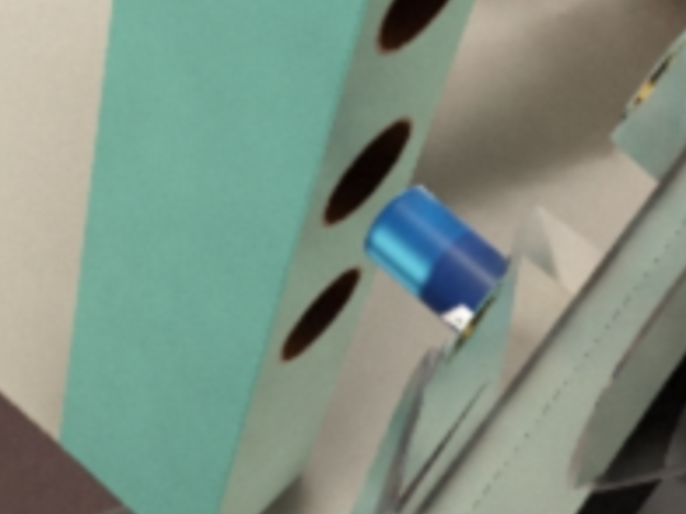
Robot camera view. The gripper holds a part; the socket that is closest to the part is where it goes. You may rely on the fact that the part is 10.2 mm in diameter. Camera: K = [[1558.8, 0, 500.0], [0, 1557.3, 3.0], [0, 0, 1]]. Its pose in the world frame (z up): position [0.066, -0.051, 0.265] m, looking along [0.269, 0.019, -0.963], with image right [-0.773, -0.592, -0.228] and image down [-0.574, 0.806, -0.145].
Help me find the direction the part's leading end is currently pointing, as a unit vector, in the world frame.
[1.00, 0.00, -0.08]
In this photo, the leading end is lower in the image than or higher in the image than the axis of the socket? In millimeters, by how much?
lower, 2.6 mm
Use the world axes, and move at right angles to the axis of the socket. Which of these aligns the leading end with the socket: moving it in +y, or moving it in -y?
-y
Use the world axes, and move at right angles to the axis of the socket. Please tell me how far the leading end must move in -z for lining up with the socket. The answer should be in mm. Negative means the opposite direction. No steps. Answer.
7.5
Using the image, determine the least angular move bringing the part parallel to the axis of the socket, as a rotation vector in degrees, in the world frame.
[0, -5, 0]
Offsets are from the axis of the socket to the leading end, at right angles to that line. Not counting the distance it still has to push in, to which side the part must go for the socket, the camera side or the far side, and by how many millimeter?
To the far side, 7.1 mm.
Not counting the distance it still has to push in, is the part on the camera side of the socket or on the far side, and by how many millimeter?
On the camera side, 7.1 mm.
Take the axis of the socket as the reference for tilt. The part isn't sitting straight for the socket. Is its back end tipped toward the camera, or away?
Toward
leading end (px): (390, 217)
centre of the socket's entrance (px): (368, 172)
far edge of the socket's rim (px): (380, 183)
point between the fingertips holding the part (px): (549, 353)
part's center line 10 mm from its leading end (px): (453, 270)
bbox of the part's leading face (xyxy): [360, 182, 420, 252]
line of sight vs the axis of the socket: 74.3°
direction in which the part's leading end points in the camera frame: [-0.75, -0.56, 0.35]
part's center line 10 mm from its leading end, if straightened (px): (455, 270)
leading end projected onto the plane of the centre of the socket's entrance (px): (342, 178)
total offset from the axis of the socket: 7.6 mm
